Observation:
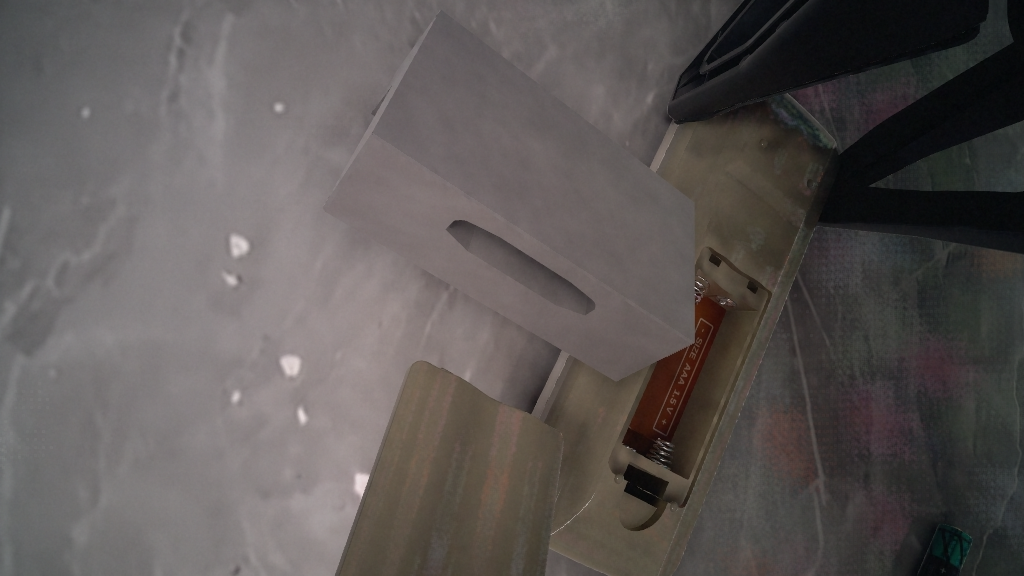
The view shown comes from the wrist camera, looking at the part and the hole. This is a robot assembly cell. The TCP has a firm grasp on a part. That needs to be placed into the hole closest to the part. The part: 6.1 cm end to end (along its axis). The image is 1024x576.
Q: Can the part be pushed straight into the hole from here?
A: Yes. It's lined up and straight, so slide it straight in.
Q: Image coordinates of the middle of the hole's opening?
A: (524, 269)
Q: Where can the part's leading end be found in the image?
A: (493, 391)
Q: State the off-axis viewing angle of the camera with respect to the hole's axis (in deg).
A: 49 degrees
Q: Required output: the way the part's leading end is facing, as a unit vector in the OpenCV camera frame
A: [0.18, -0.75, 0.64]
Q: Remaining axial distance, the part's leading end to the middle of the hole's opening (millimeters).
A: 22.2 mm
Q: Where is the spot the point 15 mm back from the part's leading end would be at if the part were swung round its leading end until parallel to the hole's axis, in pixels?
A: (467, 498)
